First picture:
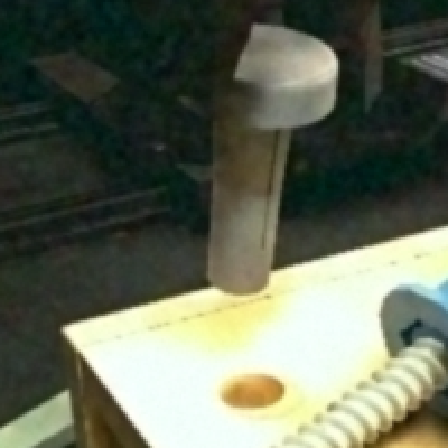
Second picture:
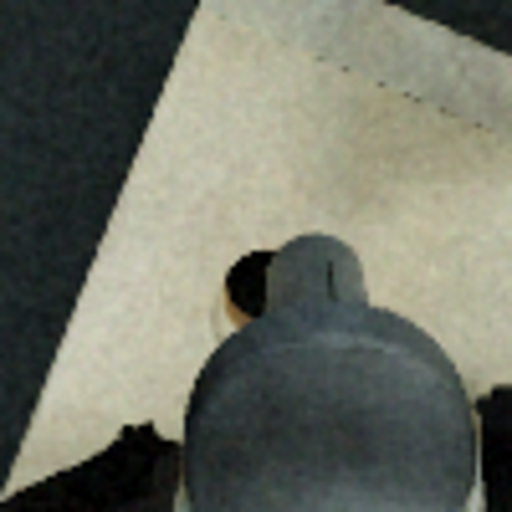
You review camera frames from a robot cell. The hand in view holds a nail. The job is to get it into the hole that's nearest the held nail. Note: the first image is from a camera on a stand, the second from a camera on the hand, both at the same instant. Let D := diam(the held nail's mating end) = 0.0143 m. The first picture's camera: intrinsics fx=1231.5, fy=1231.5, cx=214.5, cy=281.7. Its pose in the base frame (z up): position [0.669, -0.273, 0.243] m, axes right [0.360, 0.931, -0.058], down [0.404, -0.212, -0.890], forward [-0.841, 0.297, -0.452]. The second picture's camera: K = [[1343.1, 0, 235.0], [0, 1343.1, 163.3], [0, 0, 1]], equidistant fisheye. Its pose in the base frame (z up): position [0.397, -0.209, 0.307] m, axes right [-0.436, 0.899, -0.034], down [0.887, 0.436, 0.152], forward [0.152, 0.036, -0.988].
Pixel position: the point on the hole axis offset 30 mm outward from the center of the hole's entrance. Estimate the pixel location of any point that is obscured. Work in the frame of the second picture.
[266, 347]

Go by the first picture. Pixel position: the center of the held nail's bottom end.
[238, 279]

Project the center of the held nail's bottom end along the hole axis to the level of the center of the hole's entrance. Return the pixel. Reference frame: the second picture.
[311, 243]

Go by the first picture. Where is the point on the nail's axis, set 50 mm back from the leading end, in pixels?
[257, 73]

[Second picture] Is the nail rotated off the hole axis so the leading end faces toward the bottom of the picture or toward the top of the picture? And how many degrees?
Up, 9°

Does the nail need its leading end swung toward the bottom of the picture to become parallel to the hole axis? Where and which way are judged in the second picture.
Yes

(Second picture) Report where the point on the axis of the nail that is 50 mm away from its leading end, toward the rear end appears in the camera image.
[329, 450]

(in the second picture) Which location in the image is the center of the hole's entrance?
[268, 295]

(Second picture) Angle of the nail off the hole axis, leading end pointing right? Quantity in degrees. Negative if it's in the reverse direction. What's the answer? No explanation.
-1

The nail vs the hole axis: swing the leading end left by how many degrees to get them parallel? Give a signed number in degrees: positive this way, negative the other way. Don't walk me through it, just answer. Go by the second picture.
-1

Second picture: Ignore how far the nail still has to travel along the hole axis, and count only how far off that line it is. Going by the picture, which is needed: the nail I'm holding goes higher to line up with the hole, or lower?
lower

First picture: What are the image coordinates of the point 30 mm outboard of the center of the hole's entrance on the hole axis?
[245, 272]

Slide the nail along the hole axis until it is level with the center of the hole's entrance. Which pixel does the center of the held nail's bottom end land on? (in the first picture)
[243, 366]

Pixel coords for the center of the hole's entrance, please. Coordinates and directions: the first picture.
[251, 390]

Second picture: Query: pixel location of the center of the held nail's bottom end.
[314, 276]
